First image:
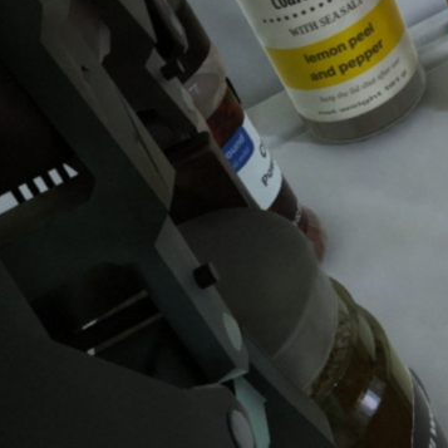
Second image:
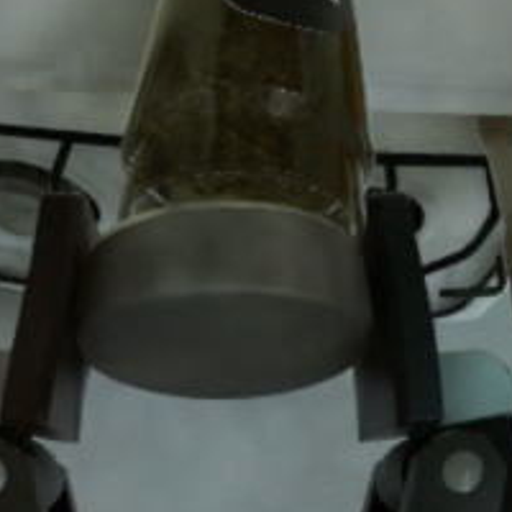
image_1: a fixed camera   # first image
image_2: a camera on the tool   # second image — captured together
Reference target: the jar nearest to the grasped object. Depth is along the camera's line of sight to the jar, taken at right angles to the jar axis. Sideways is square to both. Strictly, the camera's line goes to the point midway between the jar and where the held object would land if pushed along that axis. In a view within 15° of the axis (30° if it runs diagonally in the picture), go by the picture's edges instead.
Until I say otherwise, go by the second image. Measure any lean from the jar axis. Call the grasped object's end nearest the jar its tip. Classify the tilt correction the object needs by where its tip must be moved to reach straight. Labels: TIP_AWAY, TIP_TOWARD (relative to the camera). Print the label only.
TIP_TOWARD

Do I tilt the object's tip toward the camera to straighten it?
Yes.

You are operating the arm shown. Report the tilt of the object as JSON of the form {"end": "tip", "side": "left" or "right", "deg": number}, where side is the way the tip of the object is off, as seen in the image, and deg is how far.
{"end": "tip", "side": "left", "deg": 6}

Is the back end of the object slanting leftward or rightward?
It slants rightward.

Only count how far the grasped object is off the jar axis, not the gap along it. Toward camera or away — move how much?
5.4 mm toward the camera.

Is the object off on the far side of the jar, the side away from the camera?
Yes

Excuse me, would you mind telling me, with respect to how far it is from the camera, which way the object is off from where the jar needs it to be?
Too far from the camera

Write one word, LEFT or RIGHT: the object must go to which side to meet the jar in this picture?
RIGHT

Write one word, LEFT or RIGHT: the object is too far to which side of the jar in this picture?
LEFT

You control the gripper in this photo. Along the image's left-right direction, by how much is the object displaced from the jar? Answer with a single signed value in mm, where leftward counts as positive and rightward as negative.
+2.0 mm
